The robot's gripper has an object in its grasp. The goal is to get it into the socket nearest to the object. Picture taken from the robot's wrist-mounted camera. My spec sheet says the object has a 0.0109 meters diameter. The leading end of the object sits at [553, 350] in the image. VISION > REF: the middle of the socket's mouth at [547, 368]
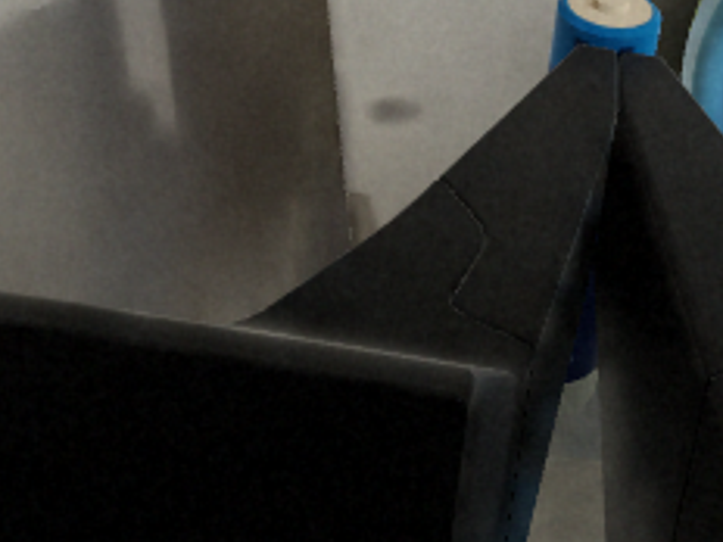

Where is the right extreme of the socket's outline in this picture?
[597, 380]
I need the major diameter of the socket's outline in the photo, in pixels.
102 px
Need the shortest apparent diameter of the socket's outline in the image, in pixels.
89 px
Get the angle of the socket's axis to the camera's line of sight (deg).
36.0°
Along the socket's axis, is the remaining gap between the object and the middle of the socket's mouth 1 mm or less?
No
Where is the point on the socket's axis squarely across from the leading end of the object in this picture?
[553, 338]
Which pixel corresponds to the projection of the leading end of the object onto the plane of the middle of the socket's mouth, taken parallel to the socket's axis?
[547, 380]
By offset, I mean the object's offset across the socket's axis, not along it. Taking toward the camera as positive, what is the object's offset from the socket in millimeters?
2 mm
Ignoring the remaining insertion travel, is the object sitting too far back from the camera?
No.
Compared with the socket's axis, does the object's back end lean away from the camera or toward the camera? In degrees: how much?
Away, 9.2°
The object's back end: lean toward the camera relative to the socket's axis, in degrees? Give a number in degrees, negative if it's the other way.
-9.2
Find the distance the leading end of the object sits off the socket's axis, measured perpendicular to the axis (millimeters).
2 mm
